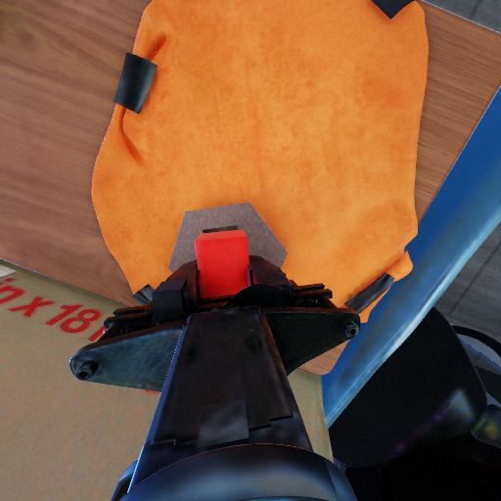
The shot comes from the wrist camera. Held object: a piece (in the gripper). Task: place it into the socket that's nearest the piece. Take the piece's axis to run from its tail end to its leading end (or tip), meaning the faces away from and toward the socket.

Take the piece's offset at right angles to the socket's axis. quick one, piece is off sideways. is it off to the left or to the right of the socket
to the right

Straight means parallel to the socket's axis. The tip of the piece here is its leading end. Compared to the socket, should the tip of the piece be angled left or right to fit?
Right.

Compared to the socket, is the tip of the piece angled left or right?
Left.

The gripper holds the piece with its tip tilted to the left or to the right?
The tip is tilted to the left.

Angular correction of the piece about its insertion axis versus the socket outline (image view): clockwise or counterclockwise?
counterclockwise

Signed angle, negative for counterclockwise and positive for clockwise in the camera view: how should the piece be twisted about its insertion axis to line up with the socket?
-4°

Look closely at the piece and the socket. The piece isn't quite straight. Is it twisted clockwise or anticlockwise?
clockwise
